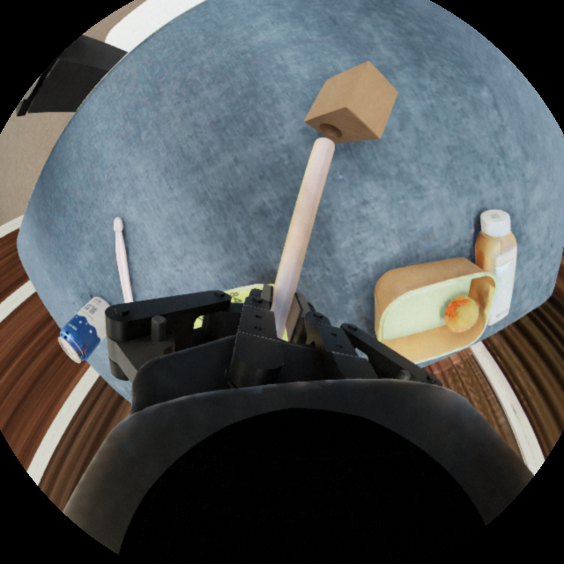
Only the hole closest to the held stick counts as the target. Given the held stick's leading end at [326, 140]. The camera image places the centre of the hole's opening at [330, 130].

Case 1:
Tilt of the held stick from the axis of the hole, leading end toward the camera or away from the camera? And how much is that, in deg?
away, 6 degrees

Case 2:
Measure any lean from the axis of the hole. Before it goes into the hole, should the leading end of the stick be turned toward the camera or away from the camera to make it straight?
toward

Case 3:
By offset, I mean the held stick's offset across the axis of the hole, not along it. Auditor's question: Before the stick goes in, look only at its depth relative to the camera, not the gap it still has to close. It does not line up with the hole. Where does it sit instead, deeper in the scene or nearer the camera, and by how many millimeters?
Deeper in the scene, 3.4 mm

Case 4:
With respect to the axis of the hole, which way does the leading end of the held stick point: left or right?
left

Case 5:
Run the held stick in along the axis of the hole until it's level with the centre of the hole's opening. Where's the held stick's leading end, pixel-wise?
[330, 132]

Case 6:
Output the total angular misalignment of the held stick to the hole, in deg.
10 degrees
